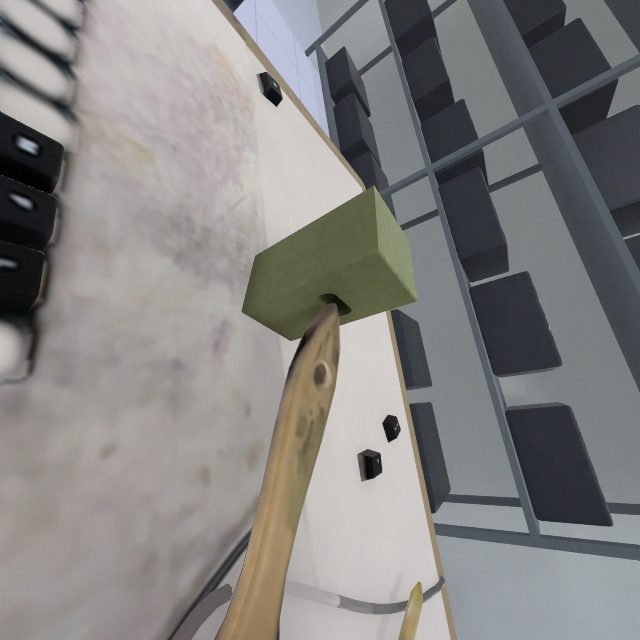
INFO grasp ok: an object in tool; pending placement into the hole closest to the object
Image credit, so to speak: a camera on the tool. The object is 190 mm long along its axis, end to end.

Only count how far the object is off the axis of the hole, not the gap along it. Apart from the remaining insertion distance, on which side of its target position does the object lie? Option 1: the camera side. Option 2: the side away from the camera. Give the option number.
1
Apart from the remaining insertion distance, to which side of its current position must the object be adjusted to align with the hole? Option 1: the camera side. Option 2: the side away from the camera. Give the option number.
2
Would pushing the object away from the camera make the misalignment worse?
No
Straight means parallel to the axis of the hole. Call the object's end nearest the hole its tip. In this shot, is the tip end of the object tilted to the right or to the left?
It's tilted to the right.
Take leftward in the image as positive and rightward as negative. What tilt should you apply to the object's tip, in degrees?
9°
